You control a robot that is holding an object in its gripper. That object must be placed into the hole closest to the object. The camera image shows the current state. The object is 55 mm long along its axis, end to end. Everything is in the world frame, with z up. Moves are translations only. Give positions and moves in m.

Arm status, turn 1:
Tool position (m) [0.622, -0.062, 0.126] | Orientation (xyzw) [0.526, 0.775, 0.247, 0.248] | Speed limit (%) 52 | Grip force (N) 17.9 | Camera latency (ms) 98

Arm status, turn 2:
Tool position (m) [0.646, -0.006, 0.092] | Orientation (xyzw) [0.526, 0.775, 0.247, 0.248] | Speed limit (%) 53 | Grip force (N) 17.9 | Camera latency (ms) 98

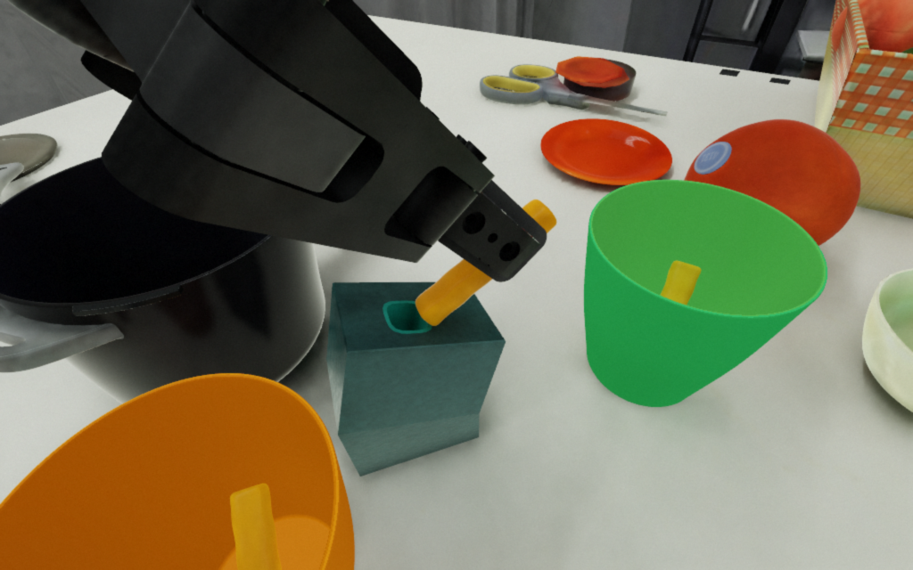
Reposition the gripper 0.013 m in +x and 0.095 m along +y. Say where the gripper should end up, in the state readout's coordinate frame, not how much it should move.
[0.659, 0.089, 0.092]

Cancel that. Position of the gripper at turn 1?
[0.622, -0.062, 0.126]

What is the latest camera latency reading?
98 ms
